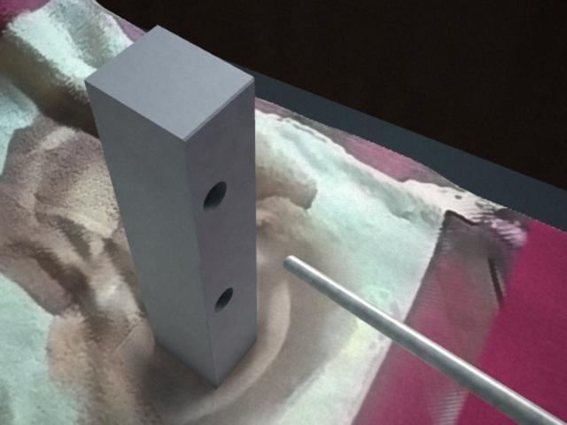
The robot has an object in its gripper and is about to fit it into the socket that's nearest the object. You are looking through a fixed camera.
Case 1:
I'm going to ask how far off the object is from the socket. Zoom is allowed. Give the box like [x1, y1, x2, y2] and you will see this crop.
[180, 140, 380, 340]
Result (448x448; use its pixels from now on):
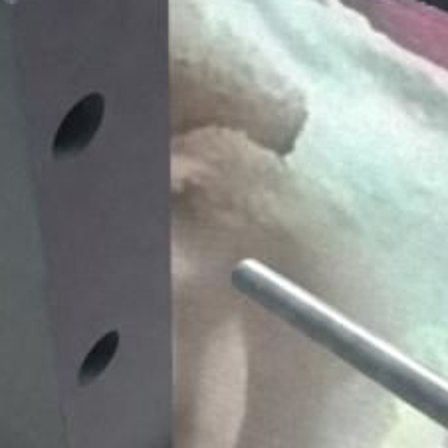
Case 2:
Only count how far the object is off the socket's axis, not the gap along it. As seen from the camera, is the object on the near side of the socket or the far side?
far
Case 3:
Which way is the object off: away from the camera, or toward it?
away
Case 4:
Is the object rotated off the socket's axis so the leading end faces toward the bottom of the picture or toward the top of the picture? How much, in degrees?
0 deg
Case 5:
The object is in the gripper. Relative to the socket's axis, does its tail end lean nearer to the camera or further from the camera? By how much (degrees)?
nearer, 2 deg
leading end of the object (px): [238, 270]
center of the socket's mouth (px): [78, 128]
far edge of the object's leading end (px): [243, 273]
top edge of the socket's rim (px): [100, 94]
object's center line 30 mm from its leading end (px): [434, 395]
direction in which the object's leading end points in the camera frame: [-0.80, -0.48, 0.36]
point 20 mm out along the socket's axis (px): [201, 205]
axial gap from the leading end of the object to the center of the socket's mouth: 26.2 mm
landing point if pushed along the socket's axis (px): [82, 170]
